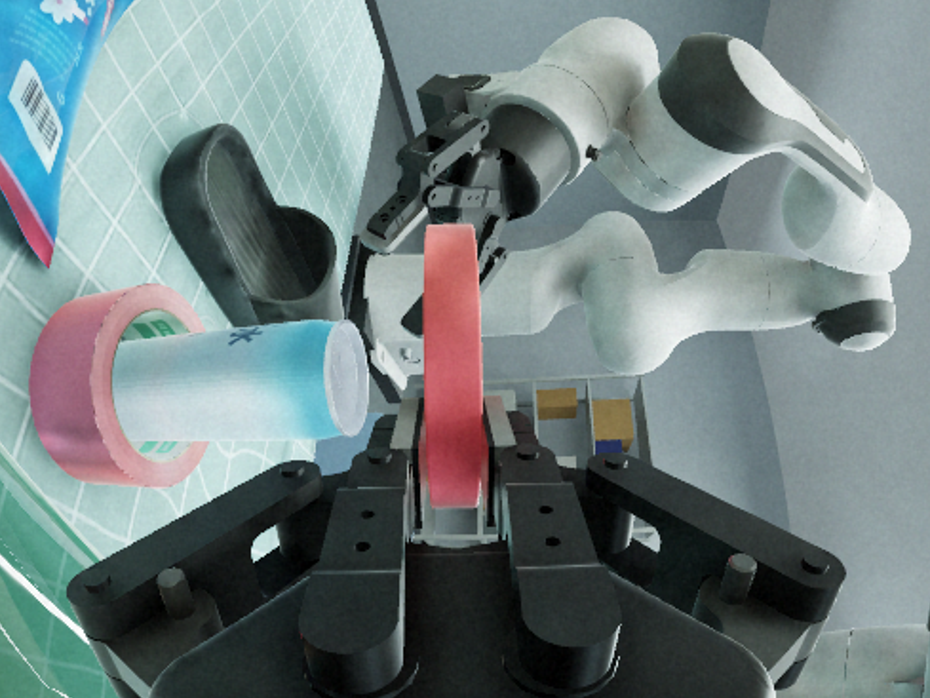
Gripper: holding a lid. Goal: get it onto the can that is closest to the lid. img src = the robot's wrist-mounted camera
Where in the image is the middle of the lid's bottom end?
[430, 366]

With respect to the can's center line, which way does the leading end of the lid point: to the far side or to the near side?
Near side

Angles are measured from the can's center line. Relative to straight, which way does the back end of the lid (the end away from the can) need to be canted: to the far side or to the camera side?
Camera side

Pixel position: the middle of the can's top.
[351, 377]

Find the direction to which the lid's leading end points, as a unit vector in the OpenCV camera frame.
[-1.00, 0.02, 0.03]

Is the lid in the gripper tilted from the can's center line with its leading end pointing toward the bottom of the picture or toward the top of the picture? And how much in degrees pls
Up, 2°

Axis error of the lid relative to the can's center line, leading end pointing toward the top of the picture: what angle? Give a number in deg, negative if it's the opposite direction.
2

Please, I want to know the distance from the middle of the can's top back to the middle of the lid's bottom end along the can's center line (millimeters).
40.9 mm

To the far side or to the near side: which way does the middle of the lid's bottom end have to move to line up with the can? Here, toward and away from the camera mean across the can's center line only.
Far side

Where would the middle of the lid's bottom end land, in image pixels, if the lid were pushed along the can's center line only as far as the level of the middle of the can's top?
[320, 373]

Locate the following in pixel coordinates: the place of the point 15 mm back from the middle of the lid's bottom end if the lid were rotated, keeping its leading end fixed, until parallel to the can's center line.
[474, 364]
